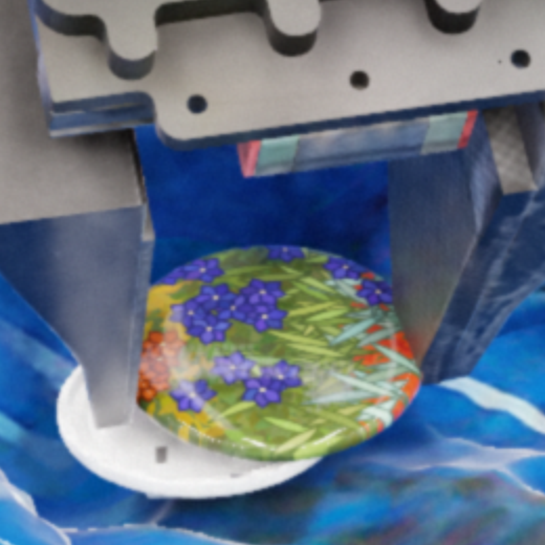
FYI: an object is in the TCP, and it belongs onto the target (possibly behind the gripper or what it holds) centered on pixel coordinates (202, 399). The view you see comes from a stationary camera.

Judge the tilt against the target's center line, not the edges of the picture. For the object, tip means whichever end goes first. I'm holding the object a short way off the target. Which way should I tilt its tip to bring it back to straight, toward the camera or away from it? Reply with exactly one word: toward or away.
toward

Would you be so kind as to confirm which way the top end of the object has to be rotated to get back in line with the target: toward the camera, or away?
Away

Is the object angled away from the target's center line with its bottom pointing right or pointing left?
left

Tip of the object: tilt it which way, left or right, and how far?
2° to the right

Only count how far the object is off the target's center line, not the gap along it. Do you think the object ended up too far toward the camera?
No

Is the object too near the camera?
No

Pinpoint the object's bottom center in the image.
(272, 357)

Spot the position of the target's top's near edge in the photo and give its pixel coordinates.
(205, 482)

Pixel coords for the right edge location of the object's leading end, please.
(424, 354)

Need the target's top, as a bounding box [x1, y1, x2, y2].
[55, 320, 349, 482]

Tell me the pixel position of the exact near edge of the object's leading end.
(278, 464)

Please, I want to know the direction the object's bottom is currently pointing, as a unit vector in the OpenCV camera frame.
[0.00, 0.74, 0.67]

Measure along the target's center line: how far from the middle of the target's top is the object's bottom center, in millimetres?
5.1 mm

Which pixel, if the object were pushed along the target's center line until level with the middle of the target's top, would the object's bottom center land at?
(274, 387)
